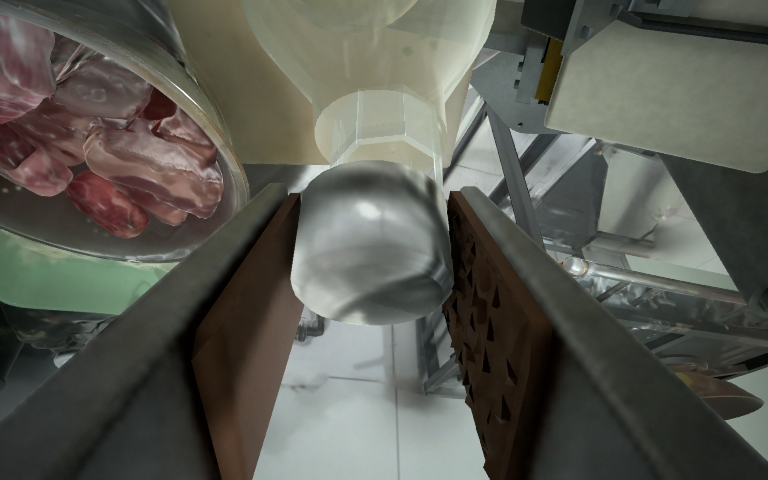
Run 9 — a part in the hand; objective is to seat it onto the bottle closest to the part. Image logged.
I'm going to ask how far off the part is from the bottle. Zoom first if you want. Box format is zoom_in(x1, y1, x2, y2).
zoom_in(260, 80, 500, 320)
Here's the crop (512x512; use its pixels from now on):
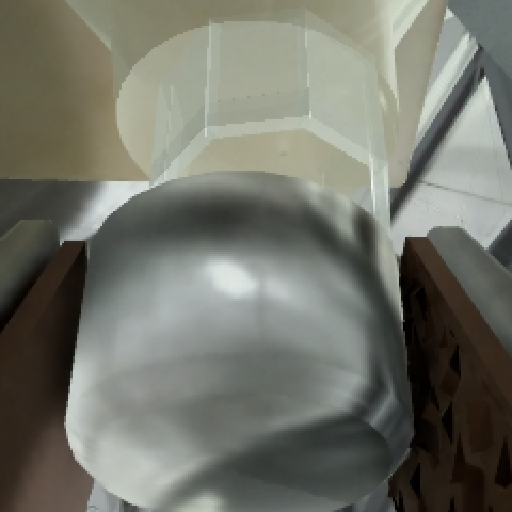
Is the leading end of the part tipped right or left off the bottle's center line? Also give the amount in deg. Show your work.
Leading end at (243, 279)
20 mm back along its center line: (239, 467)
If it were straight, that would be at (243, 461)
The difference has a component of 4.3 px left
At about 11.82 px/mm, that's 4.3 / 11.82 = 0.4 mm
Its rear end leans asin(0.4 / 20) = 1° that way, so its leading end points right
So: Right, 1 deg
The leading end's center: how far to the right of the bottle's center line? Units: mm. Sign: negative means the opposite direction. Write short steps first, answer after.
Leading end at (243, 279), bottle at (274, 212)
Gap along the axis ≈ 6.4 mm
Pushed straight on, it lands at (243, 231)
Its miss has a component of 31.3 px left
Scale that way ≈ 9.95 px/mm
Offset = 31.3 / 9.95 = 3.1 mm
So: -3.1
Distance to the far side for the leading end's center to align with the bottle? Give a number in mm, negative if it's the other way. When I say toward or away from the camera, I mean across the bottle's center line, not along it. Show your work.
Leading end at (243, 279), bottle at (274, 212)
Gap along the axis ≈ 6.4 mm
Pushed straight on, it lands at (243, 231)
Its miss has a component of 18.5 px to the far side
Scale that way ≈ 6.93 px/mm
Offset = 18.5 / 6.93 = 2.7 mm
So: -2.7
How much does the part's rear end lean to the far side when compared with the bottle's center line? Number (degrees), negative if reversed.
+3
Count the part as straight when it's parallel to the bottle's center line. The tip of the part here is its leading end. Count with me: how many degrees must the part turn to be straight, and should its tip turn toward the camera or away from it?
3 degrees, away from the camera.
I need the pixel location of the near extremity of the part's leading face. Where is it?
(238, 170)
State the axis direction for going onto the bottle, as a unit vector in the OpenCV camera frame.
[-0.01, -0.81, 0.59]
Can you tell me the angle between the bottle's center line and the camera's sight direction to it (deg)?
46 deg
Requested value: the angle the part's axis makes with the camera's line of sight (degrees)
53 deg
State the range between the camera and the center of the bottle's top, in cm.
8.8 cm
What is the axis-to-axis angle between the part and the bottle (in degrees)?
3 deg
